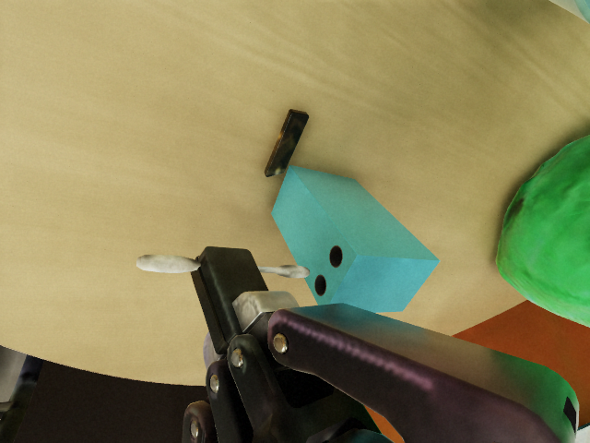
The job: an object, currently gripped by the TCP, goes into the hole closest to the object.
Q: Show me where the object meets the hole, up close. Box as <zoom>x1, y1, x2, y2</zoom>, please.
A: <zoom>250, 230, 350, 330</zoom>
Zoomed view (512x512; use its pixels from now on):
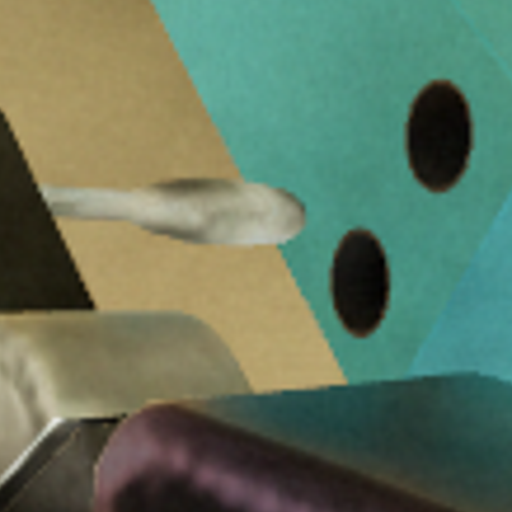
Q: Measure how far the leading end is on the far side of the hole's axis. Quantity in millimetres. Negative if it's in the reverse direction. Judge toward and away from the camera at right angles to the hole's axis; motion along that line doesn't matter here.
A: +1.7
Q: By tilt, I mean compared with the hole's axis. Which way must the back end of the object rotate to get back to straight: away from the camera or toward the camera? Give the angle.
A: Away from the camera, 15°
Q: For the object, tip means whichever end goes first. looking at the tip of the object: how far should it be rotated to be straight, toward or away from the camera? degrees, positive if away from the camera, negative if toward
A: -15°
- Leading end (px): (298, 216)
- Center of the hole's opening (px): (359, 282)
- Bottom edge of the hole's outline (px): (359, 332)
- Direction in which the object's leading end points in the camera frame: [0.72, 0.16, 0.68]
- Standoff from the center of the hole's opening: 6.2 mm
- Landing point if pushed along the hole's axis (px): (350, 218)
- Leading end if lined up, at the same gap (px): (306, 281)
